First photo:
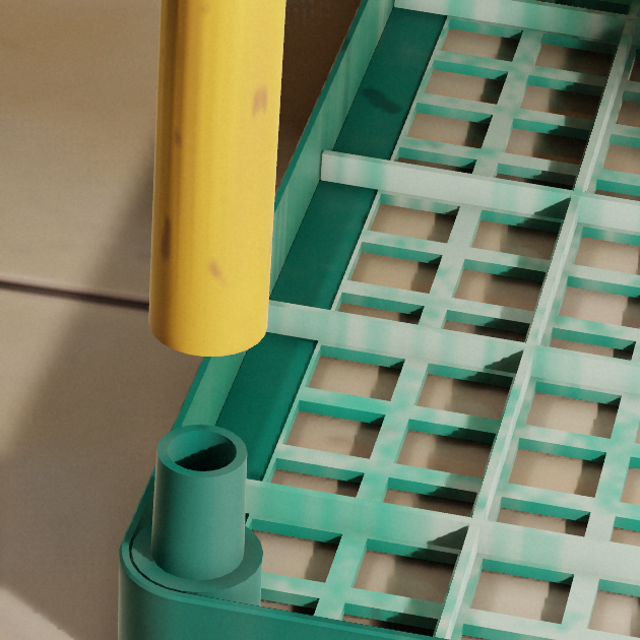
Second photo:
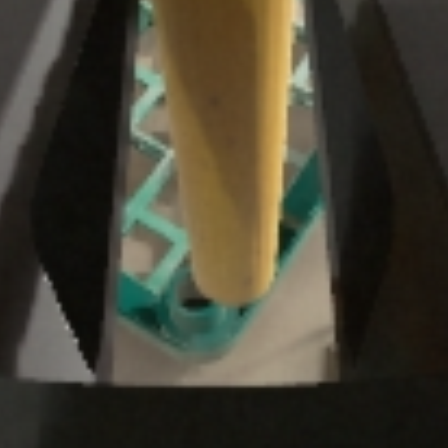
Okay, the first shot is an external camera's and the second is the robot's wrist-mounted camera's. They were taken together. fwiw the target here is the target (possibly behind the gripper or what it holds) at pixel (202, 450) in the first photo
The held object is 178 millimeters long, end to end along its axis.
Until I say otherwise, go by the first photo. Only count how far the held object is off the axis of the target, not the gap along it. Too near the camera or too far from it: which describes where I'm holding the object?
Too near the camera.

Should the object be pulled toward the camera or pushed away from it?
pushed
